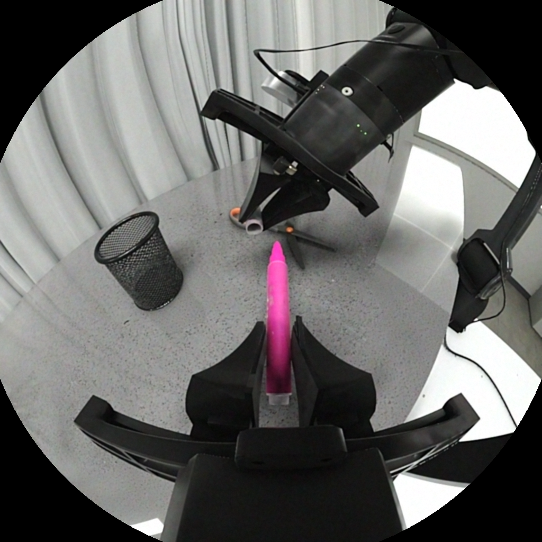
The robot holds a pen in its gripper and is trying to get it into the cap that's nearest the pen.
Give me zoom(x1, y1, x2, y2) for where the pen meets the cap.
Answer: zoom(240, 190, 340, 290)
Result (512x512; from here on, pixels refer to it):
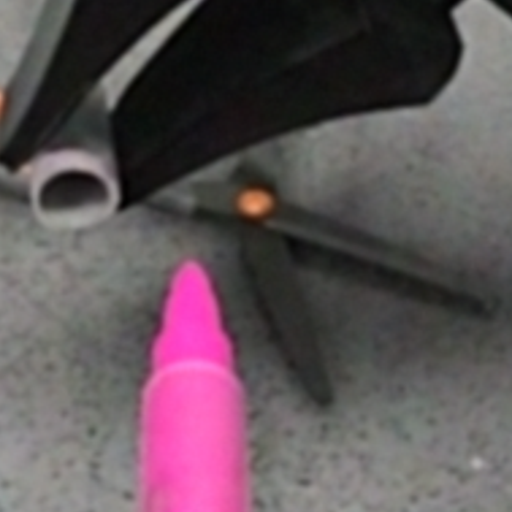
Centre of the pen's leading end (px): (190, 266)
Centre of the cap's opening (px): (74, 198)
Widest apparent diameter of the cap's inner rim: 73 px
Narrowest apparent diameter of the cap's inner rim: 57 px
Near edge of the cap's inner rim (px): (68, 169)
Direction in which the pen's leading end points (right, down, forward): [0.00, -0.83, 0.56]
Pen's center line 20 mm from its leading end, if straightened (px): (208, 354)
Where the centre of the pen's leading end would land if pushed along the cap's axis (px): (179, 209)
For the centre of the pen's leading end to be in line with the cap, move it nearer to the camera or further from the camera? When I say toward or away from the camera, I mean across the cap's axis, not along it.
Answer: Nearer
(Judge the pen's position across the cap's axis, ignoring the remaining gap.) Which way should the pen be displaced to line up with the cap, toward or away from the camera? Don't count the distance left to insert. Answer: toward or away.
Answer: toward
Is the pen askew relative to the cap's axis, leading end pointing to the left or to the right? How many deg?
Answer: 7 degrees right
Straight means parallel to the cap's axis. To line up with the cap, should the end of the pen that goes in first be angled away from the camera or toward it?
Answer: away
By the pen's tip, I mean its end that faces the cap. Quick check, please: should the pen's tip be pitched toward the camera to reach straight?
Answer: No
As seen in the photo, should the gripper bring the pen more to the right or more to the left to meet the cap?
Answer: It should bring it more to the left.
